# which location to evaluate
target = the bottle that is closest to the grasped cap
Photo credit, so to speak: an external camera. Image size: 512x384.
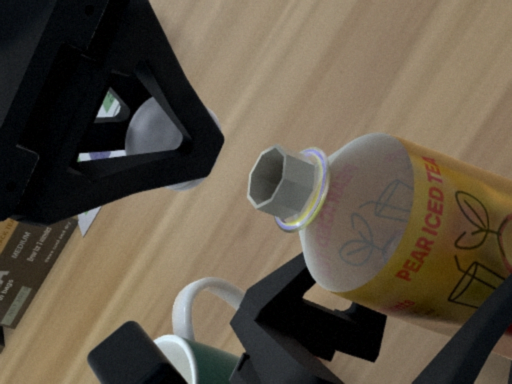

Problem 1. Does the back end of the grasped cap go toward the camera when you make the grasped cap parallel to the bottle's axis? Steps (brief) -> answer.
Leading end at [187, 148]
10 mm back along its center line: [167, 139]
If it were straight, that would be at [162, 138]
The difference has a component of 3.9 px toward the camera
At about 1.25 px/mm, that's 3.9 / 1.25 = 3.1 mm
Its back end leans asin(3.1 / 10) = 18° that way, so its leading end points away from the camera
So: no
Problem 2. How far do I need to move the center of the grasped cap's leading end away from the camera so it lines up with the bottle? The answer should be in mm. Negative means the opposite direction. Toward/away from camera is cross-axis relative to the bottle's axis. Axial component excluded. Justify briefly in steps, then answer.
Leading end at [187, 148], bottle at [266, 176]
Gap along the axis ≈ 32.2 mm
Pushed straight on, it lands at [265, 178]
Its miss has a component of 0.4 px toward the camera
Scale that way ≈ 1.43 px/mm
Offset = 0.4 / 1.43 = 0.3 mm
So: 0.3
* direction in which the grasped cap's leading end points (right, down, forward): [0.62, 0.25, 0.74]
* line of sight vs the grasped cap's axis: 47 degrees
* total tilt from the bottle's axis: 18 degrees
